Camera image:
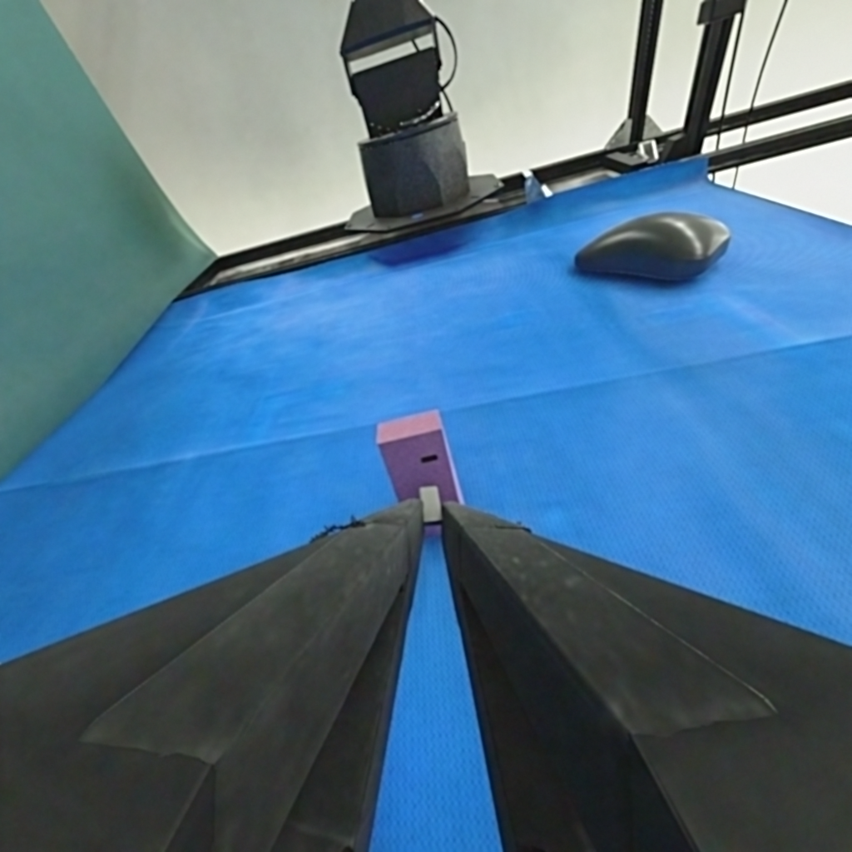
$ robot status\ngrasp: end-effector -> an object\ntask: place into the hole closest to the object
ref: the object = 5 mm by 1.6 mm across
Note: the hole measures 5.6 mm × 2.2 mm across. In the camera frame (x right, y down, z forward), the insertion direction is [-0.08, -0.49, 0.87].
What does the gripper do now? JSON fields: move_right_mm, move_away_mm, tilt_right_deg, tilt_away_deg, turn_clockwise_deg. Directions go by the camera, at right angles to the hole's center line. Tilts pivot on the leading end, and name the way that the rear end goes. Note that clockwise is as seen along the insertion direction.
{"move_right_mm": 1.6, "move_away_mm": 4.5, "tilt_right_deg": -1, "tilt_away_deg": 0, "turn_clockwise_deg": -11}
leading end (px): (428, 489)
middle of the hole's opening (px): (429, 458)
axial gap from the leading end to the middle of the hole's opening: 20.8 mm
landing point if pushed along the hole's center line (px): (422, 448)
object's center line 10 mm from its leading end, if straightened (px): (431, 514)
